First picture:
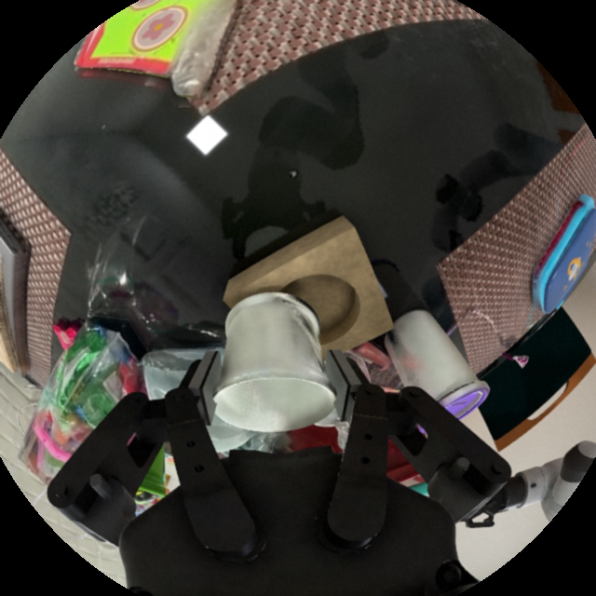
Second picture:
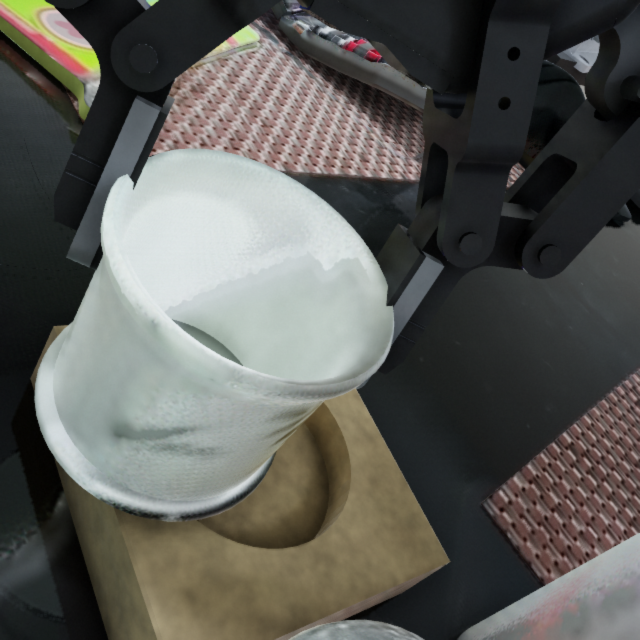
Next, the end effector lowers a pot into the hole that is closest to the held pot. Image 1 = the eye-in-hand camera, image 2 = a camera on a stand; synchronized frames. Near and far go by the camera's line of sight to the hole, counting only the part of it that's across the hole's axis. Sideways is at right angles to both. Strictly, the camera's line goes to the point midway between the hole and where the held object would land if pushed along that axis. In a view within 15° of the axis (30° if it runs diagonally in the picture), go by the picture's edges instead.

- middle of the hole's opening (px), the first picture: (315, 314)
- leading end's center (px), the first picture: (272, 329)
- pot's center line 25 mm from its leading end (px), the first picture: (273, 357)
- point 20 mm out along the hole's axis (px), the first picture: (320, 334)
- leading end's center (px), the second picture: (163, 407)
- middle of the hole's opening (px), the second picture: (255, 440)
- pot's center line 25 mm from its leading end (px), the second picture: (199, 354)
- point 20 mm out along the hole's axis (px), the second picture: (288, 403)
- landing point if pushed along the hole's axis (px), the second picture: (153, 422)
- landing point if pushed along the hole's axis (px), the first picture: (272, 322)

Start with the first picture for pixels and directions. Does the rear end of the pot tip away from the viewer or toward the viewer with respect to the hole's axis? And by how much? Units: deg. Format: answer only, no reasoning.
2° away

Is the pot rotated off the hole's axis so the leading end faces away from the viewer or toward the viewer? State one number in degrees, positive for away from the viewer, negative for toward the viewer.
-2

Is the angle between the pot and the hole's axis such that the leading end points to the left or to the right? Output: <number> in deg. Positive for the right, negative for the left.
+1

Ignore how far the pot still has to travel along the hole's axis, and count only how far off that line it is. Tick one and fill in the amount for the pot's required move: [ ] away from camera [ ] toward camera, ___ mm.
Toward camera, 2 mm

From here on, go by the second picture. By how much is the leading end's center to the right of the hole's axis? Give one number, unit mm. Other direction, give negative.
-26

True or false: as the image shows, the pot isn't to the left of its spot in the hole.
False
